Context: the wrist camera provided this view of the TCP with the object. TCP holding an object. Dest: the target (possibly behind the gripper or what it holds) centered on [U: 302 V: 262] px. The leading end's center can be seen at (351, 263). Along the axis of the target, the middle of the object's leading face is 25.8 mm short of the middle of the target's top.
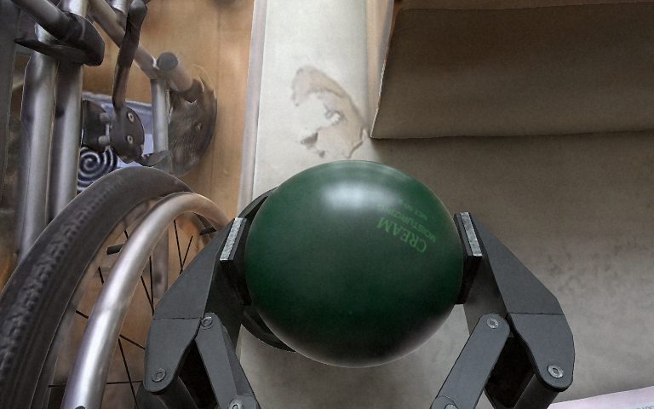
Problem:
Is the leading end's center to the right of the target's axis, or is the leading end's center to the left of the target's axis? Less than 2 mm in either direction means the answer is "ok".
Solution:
right
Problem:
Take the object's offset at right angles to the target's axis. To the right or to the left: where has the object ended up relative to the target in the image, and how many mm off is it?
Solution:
To the right, 21 mm
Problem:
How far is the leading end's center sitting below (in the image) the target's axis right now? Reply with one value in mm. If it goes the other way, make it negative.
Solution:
+2
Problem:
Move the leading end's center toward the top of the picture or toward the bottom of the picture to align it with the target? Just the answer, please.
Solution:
up
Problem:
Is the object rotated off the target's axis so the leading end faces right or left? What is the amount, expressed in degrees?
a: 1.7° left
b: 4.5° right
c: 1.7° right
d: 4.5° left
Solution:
c
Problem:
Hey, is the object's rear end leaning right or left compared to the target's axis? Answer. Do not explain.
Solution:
left
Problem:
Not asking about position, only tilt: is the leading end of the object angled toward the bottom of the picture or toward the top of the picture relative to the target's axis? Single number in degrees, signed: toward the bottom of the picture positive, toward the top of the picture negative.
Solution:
-30.8
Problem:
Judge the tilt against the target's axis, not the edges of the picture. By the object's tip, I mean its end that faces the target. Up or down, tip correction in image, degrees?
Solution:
Down 30.8°
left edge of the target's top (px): (222, 262)
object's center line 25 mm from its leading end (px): (350, 303)
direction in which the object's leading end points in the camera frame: [0.08, -0.33, 0.94]
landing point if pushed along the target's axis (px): (351, 266)
